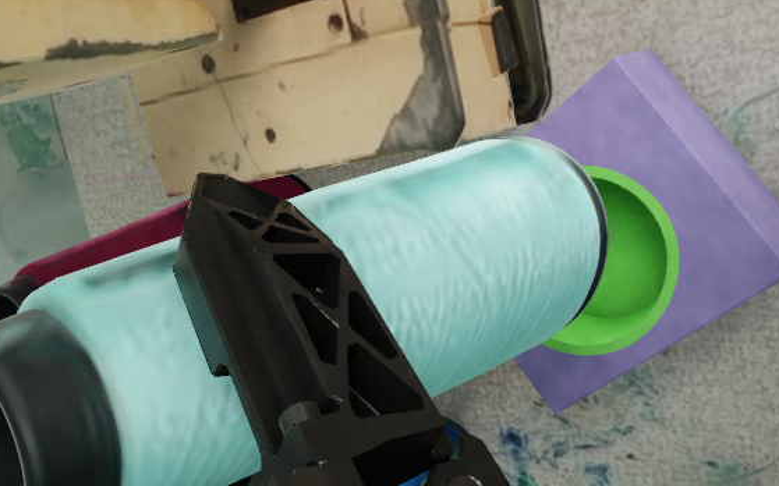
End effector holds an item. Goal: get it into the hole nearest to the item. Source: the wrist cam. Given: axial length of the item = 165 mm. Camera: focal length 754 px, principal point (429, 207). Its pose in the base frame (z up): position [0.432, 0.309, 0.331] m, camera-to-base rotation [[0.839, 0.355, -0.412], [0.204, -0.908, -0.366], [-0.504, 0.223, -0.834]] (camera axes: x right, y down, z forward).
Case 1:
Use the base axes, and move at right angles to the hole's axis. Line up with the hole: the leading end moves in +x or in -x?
+x
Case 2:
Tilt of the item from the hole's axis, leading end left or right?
Right
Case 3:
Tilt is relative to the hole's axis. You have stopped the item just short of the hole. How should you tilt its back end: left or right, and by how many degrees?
Right, 6°
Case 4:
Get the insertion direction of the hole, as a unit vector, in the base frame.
[0.00, 0.00, -1.00]
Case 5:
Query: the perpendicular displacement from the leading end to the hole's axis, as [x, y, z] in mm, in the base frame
[8.6, -24.1, 0.0]
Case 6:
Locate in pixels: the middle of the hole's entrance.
(575, 260)
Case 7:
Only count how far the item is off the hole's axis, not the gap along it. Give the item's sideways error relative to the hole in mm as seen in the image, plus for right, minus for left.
-3 mm
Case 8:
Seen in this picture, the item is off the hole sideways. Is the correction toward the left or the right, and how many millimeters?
Toward the right, 3 mm
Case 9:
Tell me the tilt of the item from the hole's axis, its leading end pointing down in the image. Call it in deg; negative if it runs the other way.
+3
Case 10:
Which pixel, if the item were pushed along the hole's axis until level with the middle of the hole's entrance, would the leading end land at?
(572, 198)
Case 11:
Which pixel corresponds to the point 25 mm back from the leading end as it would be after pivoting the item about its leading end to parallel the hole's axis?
(473, 259)
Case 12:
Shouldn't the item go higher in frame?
No
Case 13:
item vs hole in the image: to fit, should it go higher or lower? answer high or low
low
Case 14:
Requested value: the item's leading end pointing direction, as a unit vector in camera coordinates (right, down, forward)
[0.59, -0.16, 0.79]
